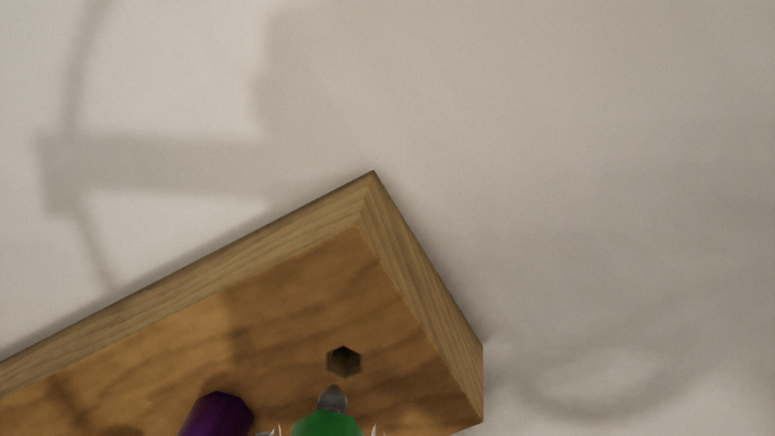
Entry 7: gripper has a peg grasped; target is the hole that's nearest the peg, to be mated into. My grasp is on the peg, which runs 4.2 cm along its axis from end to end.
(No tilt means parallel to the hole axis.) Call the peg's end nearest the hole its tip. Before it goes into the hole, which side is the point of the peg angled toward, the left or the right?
It's angled toward the left.
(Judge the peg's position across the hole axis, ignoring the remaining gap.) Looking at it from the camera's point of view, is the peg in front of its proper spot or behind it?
front
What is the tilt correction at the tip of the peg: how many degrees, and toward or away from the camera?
9° toward the camera
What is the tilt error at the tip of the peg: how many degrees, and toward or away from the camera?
9° away from the camera
